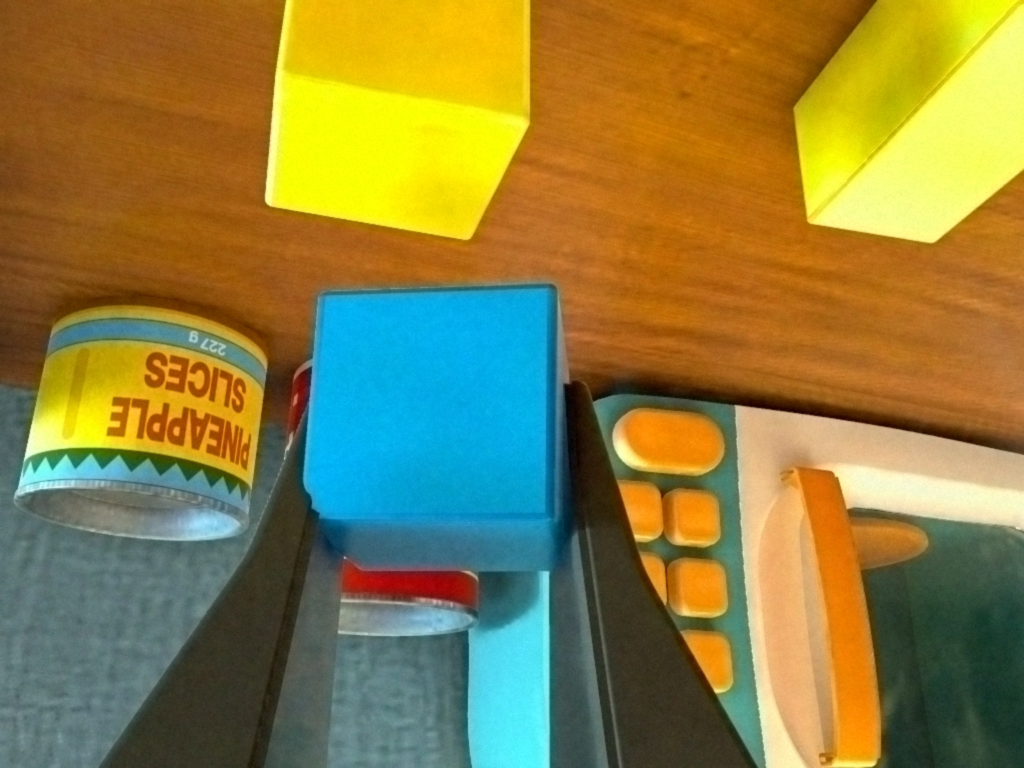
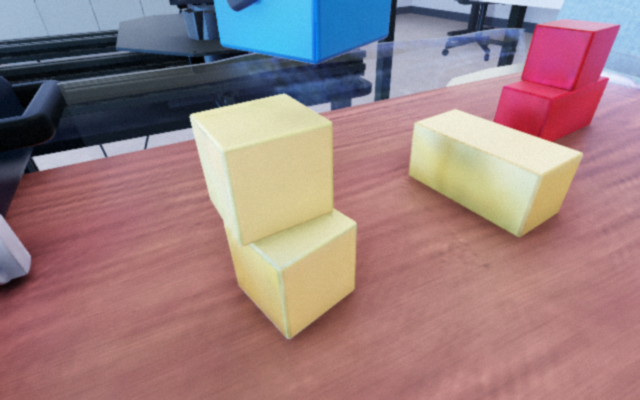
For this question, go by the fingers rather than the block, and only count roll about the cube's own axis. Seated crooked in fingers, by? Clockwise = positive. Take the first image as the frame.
-10°
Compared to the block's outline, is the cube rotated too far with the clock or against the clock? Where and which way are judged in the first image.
against
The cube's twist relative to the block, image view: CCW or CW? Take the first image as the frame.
CCW
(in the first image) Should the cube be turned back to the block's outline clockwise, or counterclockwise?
clockwise
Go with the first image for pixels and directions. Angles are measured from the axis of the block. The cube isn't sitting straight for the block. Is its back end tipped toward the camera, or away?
Away
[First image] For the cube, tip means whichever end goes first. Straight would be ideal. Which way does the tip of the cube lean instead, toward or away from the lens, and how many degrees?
Toward the lens, 2°
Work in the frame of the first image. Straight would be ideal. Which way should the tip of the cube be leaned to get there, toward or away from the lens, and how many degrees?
Away from the lens, 2°
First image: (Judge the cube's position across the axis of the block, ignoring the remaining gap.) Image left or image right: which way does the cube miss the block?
Image right
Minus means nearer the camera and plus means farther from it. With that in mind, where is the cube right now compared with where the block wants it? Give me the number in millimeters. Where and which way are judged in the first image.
+9.8 mm
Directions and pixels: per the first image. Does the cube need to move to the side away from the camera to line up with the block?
No
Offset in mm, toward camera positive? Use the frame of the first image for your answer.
-9.8 mm
